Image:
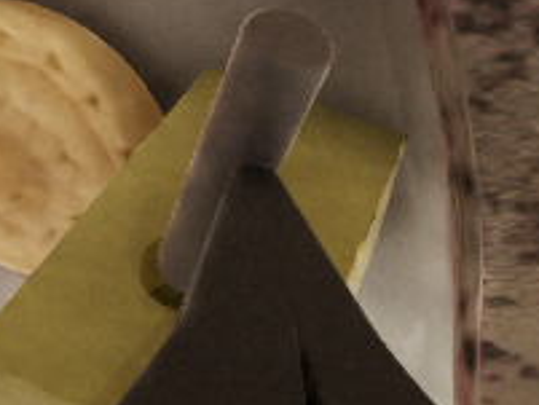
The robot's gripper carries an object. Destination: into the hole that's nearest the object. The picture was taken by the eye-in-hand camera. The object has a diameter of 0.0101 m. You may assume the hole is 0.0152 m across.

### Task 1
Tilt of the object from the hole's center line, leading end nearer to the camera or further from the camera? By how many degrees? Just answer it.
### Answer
7° further
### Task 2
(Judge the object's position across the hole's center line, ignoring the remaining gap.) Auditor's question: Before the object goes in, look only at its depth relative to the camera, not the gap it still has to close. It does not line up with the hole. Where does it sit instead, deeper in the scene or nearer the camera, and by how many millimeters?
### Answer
Nearer the camera, 1.7 mm
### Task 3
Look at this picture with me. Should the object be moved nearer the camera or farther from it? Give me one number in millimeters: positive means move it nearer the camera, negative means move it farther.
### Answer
-1.7 mm
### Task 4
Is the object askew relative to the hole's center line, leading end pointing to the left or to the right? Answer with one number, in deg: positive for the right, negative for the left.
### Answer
-10
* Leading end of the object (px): (190, 268)
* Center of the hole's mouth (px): (191, 268)
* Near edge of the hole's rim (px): (186, 311)
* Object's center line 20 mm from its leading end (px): (227, 182)
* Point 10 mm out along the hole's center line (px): (196, 220)
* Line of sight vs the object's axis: 35°
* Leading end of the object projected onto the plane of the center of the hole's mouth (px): (189, 278)
